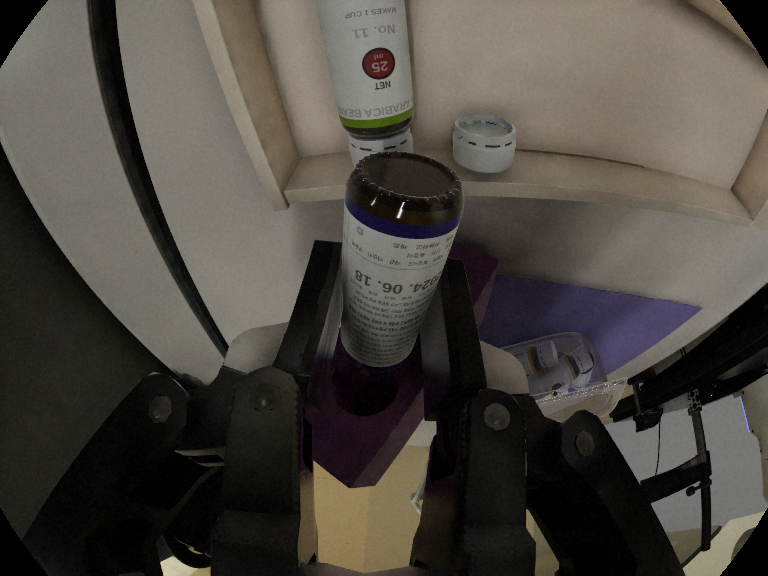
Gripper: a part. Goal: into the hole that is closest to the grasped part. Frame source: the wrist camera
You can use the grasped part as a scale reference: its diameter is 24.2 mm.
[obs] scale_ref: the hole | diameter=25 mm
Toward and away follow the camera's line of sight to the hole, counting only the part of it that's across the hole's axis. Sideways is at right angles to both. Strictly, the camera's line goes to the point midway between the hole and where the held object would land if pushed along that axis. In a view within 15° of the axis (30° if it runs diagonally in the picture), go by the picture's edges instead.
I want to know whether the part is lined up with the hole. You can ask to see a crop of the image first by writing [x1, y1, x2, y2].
[130, 60, 550, 480]
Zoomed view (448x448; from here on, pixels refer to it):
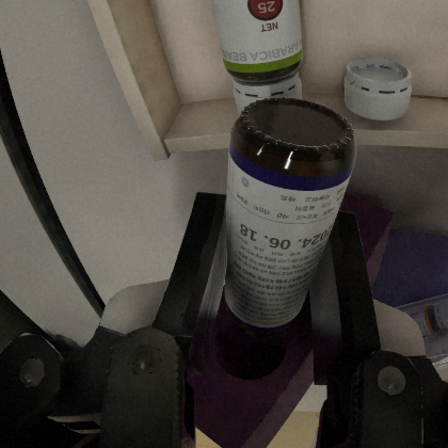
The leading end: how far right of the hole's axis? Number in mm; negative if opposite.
7.5
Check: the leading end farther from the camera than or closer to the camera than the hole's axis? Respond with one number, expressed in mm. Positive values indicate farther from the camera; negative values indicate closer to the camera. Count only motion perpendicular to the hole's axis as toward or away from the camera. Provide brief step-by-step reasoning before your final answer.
Leading end at (260, 313), hole at (250, 344)
Gap along the axis ≈ 4.5 mm
Pushed straight in, it lands at (262, 318)
Its miss has a component of 18.0 px farther from the camera
Scale that way ≈ 2.67 px/mm
Offset = 18.0 / 2.67 = 6.7 mm
Answer: 6.7
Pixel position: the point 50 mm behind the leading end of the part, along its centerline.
(282, 201)
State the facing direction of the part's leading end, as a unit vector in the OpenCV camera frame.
[-0.12, 0.66, 0.75]
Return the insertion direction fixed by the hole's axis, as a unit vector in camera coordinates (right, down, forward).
[0.12, 0.58, 0.80]
